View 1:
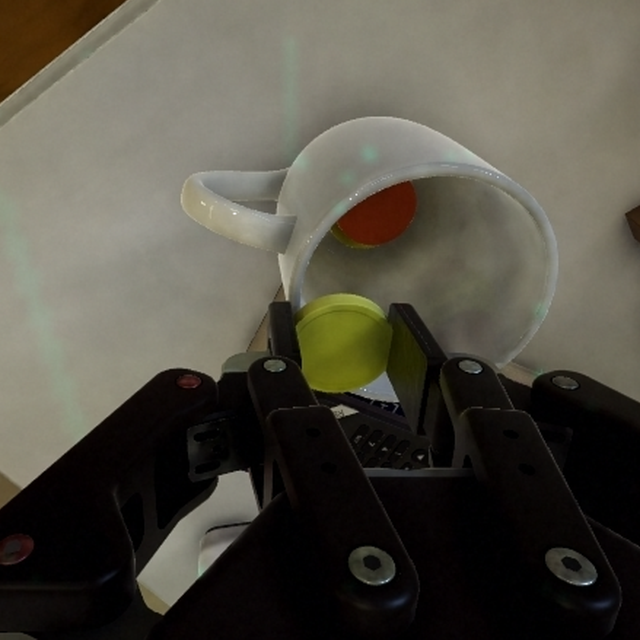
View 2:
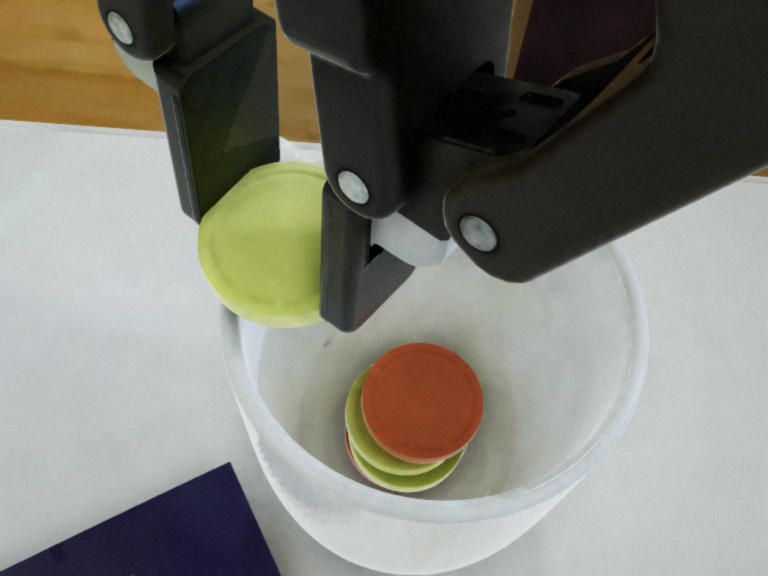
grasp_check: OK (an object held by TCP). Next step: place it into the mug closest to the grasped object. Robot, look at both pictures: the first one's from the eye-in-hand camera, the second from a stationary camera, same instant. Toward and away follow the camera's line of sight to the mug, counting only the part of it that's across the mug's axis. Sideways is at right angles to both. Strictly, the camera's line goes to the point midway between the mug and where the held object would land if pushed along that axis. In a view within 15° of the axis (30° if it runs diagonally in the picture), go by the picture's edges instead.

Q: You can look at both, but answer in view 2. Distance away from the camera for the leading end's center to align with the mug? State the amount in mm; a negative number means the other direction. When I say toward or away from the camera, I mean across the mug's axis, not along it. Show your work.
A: View 2: leading end at (290, 249), mug at (435, 302)
View 1: leading end at (337, 339), mug at (423, 297)
Let g be the gap along the axis, d the offset away from view 2's camera, and s the offset to the right in view 2
s ≈ -28.1 mm
In view 2 it looks 3.6 mm out along the axis: 0.47 g + 0.87 d + 0.18 s = 3.6
In view 1 it looks -2.5 mm out along the axis: 0.56 g - 0.83 d - 0.01 s = -2.5
Solving: g = 5.4 mm, d = 7.0 mm
Answer: -7.0

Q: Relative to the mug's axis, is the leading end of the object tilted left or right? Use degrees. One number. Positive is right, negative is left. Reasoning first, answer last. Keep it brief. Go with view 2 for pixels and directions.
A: Leading end at (290, 249)
10 mm back along its center line: (284, 221)
If it were straight, that would be at (287, 220)
The difference has a component of 3.0 px left
At about 5.65 px/mm, that's 3.0 / 5.65 = 0.5 mm
Its tail end leans asin(0.5 / 10) = 3° that way, so its leading end points right
Answer: 3

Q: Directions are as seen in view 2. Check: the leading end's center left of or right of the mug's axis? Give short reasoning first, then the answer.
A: Leading end at (290, 249), mug at (435, 302)
Gap along the axis ≈ 5.5 mm
Pushed straight in, it lands at (292, 263)
Its miss has a component of 145.3 px left
Scale that way ≈ 5.17 px/mm
Offset = 145.3 / 5.17 = 28.1 mm
Answer: Left
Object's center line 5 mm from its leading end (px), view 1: (339, 349)
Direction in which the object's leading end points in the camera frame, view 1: [-0.03, -0.51, 0.86]
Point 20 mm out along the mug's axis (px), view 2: (448, 249)
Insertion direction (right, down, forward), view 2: [-0.05, 0.47, 0.88]
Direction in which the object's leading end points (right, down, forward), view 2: [0.01, 0.44, 0.90]
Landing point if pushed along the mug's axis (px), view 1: (334, 329)
